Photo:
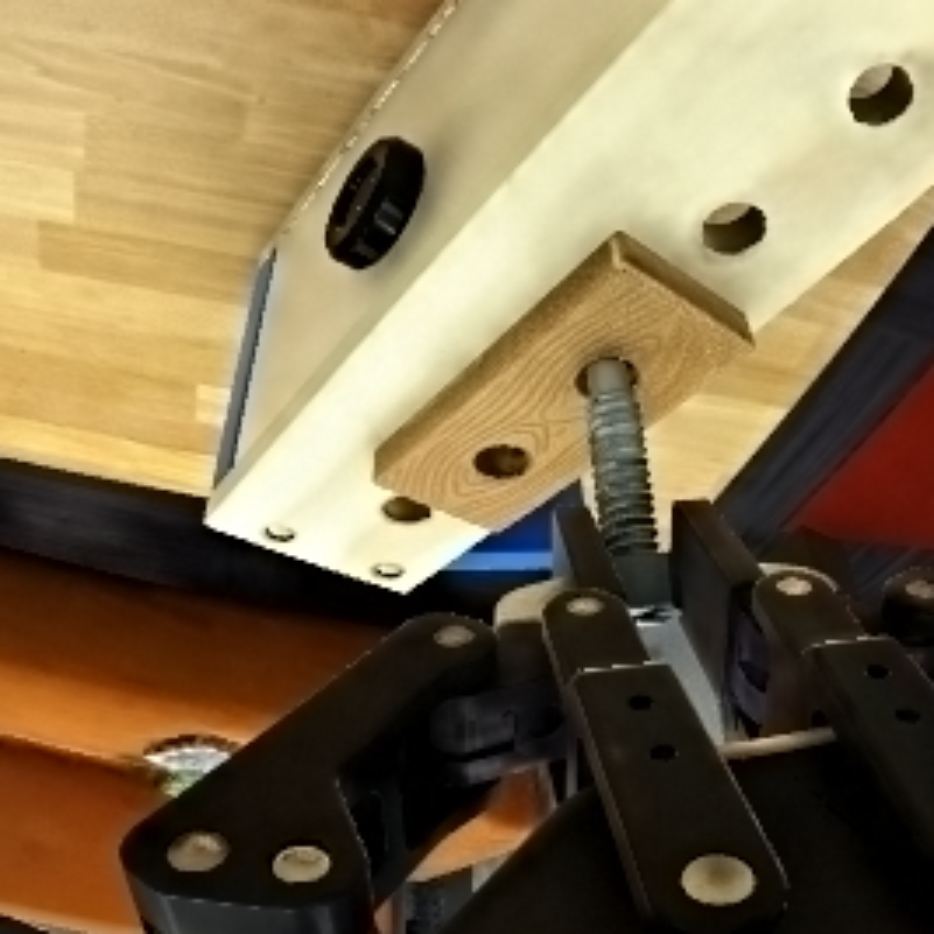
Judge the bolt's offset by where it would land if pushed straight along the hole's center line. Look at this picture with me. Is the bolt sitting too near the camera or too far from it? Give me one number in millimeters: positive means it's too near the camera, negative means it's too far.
+6.7 mm
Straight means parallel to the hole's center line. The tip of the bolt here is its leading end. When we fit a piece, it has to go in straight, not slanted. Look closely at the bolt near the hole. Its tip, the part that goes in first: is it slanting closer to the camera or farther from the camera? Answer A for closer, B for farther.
A
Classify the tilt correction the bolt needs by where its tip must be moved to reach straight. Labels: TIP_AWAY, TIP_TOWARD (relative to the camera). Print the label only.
TIP_AWAY
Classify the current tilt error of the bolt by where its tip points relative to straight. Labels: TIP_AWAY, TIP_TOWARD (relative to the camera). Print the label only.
TIP_TOWARD
